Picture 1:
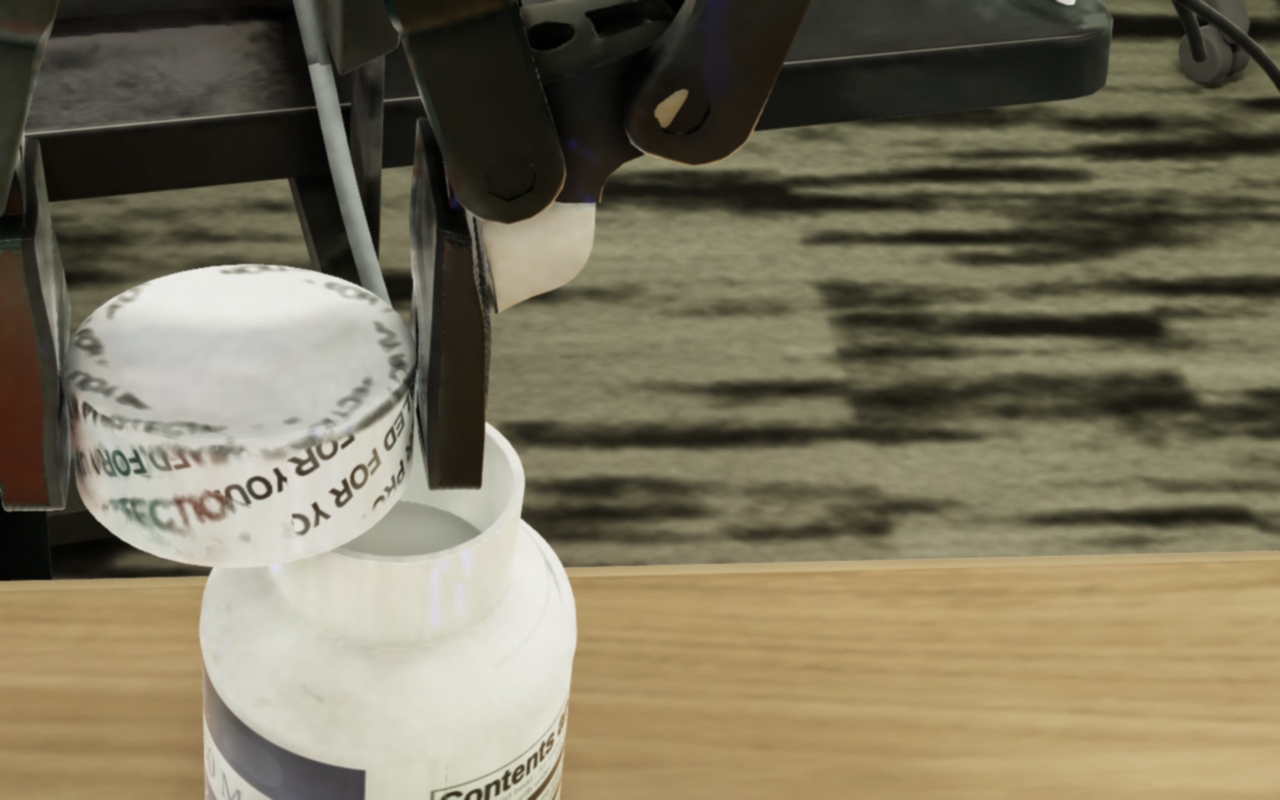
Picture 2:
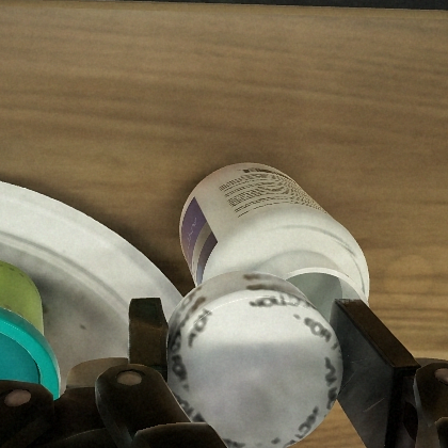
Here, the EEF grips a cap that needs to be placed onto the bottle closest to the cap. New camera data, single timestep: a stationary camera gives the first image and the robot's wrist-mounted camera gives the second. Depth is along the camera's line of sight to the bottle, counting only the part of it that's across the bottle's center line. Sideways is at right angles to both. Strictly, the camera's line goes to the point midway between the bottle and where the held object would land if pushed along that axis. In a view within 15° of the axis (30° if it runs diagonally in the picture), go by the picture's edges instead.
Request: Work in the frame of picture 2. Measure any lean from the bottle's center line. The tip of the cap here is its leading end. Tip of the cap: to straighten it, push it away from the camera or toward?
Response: Toward

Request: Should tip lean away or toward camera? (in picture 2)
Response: toward

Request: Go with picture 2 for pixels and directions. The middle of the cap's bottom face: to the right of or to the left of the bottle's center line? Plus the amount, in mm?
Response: 16.6 mm left

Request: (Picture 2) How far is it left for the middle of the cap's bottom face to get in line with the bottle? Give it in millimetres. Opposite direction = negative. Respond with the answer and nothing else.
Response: -16.6
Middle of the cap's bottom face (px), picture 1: [246, 475]
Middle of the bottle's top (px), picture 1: [395, 476]
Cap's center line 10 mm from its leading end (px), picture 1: [243, 402]
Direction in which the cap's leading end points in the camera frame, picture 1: [-0.05, 0.83, 0.55]
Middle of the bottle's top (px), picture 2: [309, 326]
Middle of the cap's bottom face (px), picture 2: [241, 344]
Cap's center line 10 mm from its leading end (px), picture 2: [249, 361]
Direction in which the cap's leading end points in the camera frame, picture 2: [-0.06, -0.22, 0.97]
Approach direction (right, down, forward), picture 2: [-0.08, -0.30, 0.95]
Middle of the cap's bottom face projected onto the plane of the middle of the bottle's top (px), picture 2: [238, 338]
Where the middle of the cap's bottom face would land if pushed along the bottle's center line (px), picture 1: [246, 495]
